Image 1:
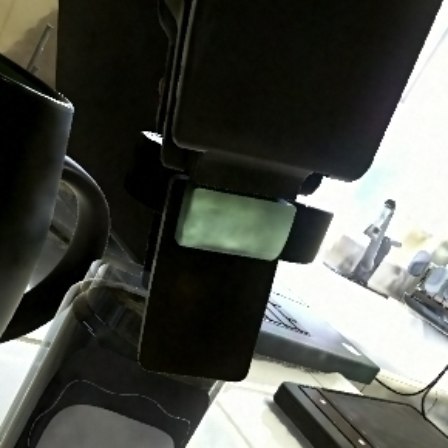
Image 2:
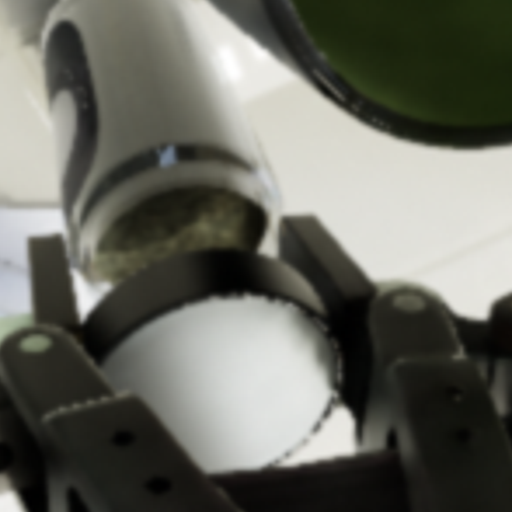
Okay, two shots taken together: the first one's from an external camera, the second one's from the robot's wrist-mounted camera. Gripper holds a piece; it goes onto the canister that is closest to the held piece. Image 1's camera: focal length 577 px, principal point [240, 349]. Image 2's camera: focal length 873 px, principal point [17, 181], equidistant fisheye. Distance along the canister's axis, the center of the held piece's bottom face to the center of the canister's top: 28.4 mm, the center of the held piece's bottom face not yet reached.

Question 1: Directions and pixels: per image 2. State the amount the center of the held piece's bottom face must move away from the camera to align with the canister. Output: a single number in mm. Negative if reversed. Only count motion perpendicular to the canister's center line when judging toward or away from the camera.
0
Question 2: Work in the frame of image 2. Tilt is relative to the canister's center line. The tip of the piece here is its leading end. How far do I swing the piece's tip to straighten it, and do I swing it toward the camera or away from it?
9°, toward the camera
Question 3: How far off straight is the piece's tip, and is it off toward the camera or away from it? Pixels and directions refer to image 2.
9°, away from the camera
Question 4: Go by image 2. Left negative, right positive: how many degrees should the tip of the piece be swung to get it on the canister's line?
2°
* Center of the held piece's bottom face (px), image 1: [221, 222]
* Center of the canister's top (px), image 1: [157, 322]
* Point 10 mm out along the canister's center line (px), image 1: [177, 287]
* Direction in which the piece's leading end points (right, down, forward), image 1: [-0.37, 0.87, 0.33]
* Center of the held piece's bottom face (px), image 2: [199, 355]
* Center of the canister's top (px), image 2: [180, 240]
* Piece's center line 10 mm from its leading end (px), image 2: [212, 395]
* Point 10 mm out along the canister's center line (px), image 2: [190, 276]
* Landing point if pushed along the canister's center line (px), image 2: [171, 244]
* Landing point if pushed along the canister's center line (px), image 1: [161, 327]
